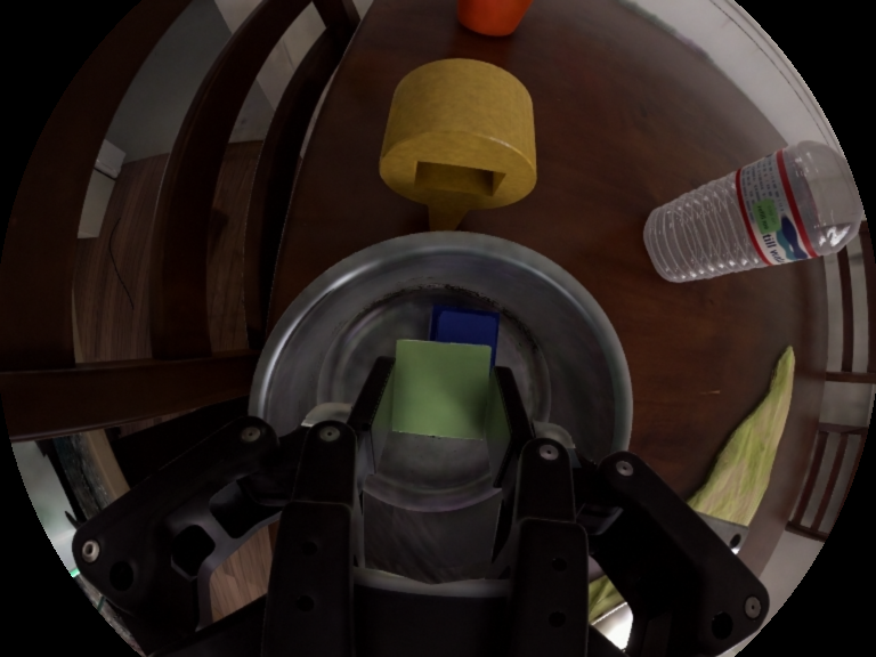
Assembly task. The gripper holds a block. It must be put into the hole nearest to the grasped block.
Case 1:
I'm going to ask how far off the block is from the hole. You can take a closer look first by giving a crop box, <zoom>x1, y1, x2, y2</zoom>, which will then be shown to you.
<zoom>300, 80, 660, 440</zoom>
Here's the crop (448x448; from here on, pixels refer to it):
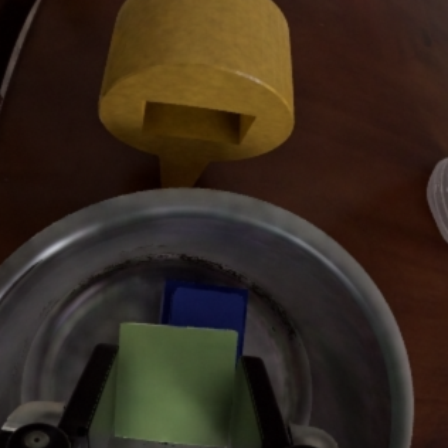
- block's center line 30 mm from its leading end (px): (173, 427)
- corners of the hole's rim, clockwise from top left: (142, 100), (256, 116), (239, 145), (141, 132)
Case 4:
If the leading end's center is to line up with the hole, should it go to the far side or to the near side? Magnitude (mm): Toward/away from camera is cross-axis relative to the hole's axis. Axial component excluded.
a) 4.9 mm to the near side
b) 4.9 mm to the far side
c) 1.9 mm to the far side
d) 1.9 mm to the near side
a
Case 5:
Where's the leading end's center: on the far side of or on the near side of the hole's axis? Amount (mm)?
far side, 4.9 mm
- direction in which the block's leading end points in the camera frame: [0.07, -1.00, 0.03]
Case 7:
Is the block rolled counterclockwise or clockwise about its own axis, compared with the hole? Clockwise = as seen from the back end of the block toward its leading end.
counterclockwise
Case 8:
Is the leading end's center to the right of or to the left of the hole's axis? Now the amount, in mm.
right, 0.6 mm
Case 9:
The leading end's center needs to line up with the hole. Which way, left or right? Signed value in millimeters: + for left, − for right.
0.6
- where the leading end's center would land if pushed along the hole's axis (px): (196, 131)
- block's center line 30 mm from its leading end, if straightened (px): (172, 427)
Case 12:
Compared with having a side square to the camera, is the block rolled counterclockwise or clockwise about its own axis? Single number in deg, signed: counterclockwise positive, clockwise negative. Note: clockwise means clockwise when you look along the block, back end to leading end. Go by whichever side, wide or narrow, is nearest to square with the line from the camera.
5
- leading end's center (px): (181, 326)
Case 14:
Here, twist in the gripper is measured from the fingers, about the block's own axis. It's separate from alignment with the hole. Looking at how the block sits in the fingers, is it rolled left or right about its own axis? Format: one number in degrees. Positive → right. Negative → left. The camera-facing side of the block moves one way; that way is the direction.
-6
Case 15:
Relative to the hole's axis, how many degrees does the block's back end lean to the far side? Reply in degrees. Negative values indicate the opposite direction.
0
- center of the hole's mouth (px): (195, 123)
